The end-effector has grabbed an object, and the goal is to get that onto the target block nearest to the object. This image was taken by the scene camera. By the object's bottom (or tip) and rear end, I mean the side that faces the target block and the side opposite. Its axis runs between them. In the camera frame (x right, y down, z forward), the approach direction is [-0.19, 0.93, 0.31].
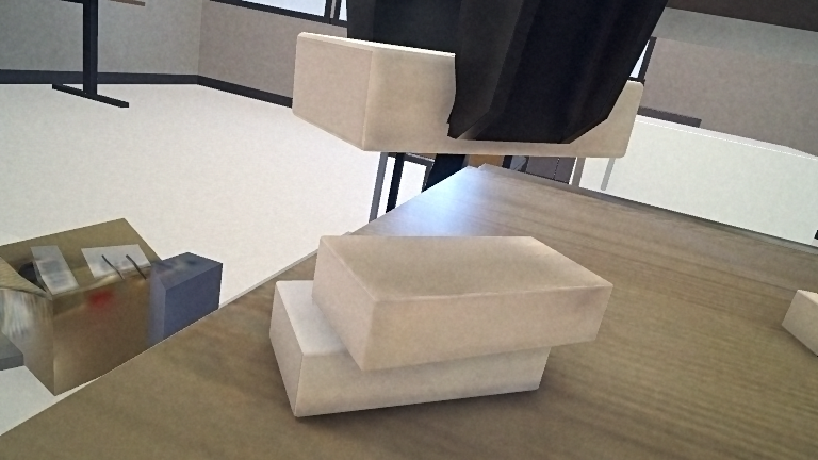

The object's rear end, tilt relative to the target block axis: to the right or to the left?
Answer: Left
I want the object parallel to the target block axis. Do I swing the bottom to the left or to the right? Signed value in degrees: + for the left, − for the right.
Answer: 2.6
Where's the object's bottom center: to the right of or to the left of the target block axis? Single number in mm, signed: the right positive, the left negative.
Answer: -7.1
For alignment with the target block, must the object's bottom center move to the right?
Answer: Yes
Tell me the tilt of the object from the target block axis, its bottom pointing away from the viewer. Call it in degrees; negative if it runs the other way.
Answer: 1.1
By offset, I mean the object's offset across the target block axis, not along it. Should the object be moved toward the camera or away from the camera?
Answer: away from the camera
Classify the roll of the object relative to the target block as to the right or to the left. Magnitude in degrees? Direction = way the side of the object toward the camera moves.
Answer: 2.1° right
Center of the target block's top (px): (471, 260)
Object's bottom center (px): (464, 138)
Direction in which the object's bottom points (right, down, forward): [-0.14, 0.93, 0.33]
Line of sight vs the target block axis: 70.1°
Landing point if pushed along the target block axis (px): (437, 259)
